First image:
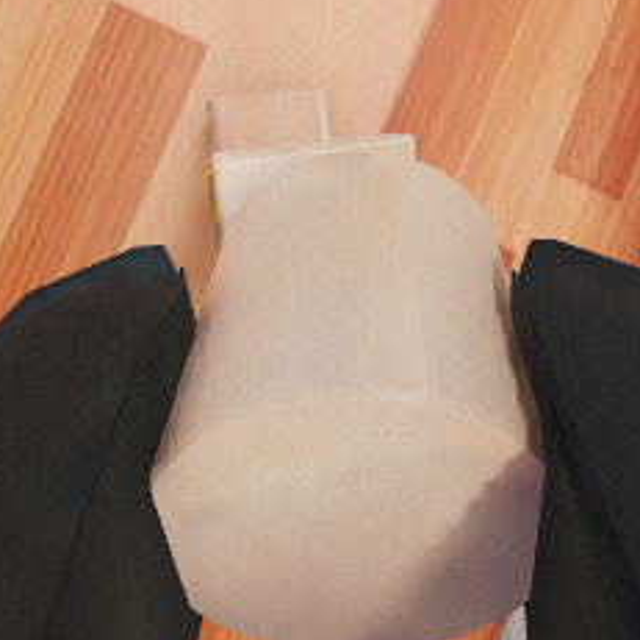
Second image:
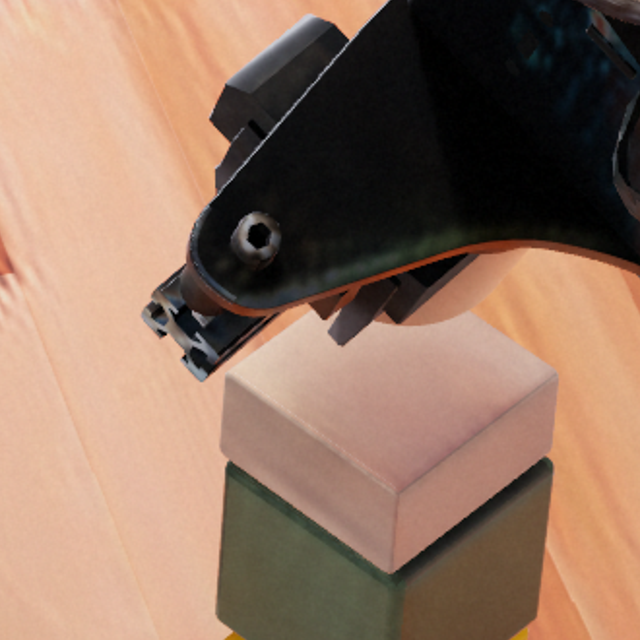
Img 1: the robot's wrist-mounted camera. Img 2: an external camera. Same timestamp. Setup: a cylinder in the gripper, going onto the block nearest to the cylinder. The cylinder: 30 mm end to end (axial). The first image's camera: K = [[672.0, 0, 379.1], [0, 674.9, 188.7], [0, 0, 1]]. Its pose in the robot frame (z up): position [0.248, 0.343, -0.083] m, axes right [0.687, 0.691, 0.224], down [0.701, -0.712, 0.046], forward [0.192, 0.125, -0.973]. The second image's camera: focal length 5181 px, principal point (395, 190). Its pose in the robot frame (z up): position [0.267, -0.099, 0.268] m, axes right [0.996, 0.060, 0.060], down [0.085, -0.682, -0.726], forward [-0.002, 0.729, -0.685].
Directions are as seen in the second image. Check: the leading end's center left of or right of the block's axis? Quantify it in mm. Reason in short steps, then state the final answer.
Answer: Leading end at (400, 209), block at (392, 369)
Gap along the axis ≈ 26.6 mm
Pushed straight on, it lands at (387, 368)
Its miss has a component of 4.8 px left
Scale that way ≈ 8.23 px/mm
Offset = 4.8 / 8.23 = 0.6 mm
So: Left, 0.6 mm
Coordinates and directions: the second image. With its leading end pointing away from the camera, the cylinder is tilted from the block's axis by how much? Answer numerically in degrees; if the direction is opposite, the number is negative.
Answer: 28
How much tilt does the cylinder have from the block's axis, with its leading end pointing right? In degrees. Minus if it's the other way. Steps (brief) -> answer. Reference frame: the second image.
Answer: Leading end at (400, 209)
10 mm back along its center line: (420, 184)
If it were straight, that would be at (406, 147)
The difference has a component of 17.2 px right
At about 8.59 px/mm, that's 17.2 / 8.59 = 2.0 mm
Its back end leans asin(2.0 / 10) = 12° that way, so its leading end points left
So: -12
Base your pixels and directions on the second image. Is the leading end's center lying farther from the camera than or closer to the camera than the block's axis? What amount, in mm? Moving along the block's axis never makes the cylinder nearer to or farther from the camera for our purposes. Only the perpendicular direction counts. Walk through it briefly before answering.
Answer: Leading end at (400, 209), block at (392, 369)
Gap along the axis ≈ 26.6 mm
Pushed straight on, it lands at (387, 368)
Its miss has a component of 1.0 px farther from the camera
Scale that way ≈ 5.85 px/mm
Offset = 1.0 / 5.85 = 0.2 mm
So: Farther, 0.2 mm
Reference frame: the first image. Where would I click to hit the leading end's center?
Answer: (361, 270)
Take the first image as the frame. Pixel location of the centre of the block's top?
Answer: (326, 243)
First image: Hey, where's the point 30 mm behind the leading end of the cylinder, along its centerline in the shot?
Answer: (356, 546)
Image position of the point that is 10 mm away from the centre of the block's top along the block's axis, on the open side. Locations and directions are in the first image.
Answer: (337, 253)
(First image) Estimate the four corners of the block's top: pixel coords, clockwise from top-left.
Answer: (208, 152), (416, 132), (434, 327), (232, 361)
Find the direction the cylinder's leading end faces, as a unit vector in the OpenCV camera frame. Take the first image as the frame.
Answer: [-0.01, -0.51, 0.86]
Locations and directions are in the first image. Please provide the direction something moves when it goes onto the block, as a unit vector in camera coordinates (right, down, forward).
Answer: [-0.22, -0.05, 0.97]
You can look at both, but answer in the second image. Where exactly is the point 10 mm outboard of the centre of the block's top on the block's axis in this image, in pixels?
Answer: (397, 311)
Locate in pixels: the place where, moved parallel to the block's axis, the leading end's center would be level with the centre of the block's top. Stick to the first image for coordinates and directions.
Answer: (324, 240)
